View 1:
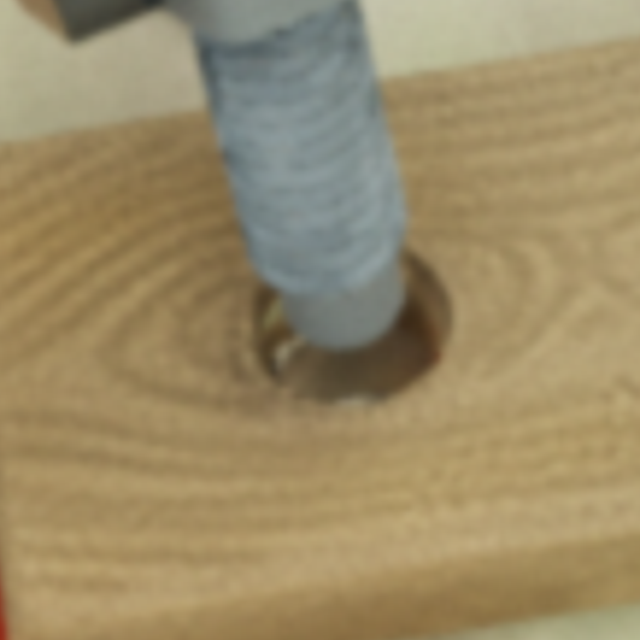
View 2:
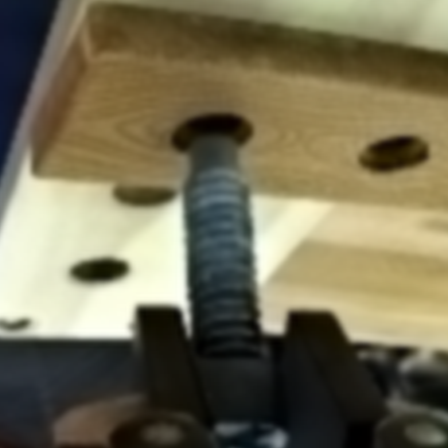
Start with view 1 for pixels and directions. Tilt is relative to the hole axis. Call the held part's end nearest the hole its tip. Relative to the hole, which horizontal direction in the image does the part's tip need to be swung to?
Left
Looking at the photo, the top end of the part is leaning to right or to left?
left
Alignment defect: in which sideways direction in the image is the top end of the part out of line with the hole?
Left
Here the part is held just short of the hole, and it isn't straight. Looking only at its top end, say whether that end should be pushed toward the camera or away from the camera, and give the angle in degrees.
Toward the camera, 2°
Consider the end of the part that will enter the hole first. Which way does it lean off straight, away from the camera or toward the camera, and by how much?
Toward the camera, 2°
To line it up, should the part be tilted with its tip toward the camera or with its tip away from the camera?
Tilt it 2° with its tip away from the camera.
